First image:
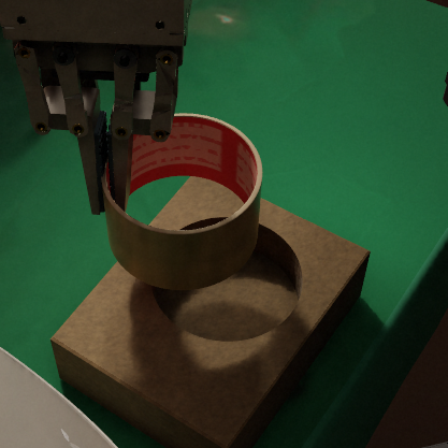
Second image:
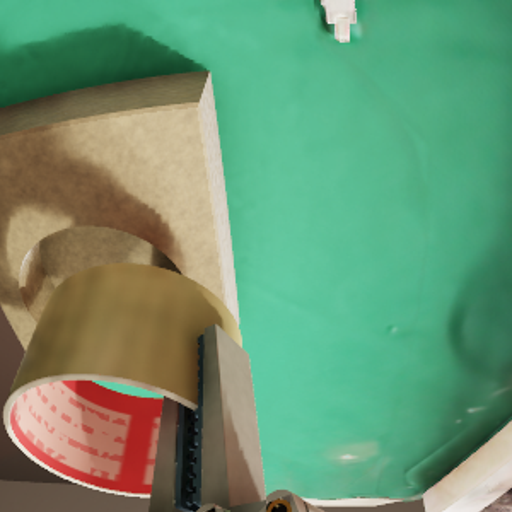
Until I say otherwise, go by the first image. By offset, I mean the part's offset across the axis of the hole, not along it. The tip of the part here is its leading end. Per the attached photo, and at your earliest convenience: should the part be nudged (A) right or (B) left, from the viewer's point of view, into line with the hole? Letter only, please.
A
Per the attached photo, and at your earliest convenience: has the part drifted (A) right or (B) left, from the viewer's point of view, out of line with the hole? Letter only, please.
B
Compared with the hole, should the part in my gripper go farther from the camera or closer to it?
It should go closer to the camera.
